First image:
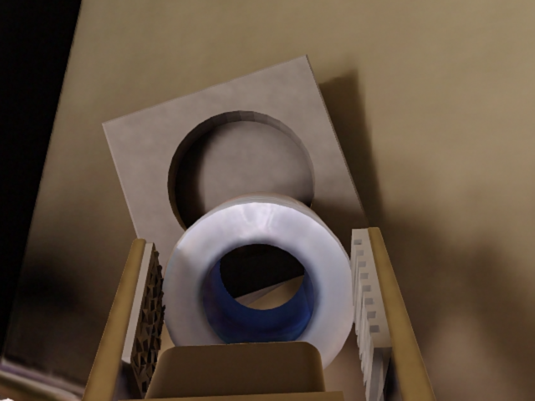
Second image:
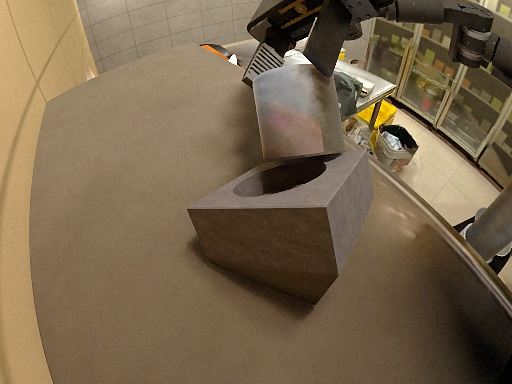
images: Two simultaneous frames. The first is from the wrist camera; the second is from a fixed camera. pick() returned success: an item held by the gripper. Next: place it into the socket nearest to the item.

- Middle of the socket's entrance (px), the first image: (241, 182)
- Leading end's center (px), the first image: (262, 267)
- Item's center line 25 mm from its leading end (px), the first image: (260, 280)
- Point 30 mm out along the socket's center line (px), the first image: (234, 168)
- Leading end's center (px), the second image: (304, 152)
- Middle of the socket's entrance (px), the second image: (279, 176)
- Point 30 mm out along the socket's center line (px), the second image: (264, 127)
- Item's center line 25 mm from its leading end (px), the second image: (298, 115)
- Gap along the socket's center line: 5.2 mm
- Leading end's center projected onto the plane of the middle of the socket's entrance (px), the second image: (305, 159)
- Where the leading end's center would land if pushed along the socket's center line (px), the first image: (262, 267)
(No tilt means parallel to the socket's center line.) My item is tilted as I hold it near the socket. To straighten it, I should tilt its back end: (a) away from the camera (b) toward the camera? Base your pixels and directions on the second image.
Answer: b
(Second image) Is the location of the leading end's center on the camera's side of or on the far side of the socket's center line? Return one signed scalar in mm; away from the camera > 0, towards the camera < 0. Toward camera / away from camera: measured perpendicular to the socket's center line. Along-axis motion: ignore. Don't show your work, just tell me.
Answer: +27.5
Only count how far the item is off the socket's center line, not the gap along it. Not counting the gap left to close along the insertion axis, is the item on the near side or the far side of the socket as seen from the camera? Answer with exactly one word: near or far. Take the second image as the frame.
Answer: far
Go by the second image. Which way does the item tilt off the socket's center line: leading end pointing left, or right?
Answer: Left
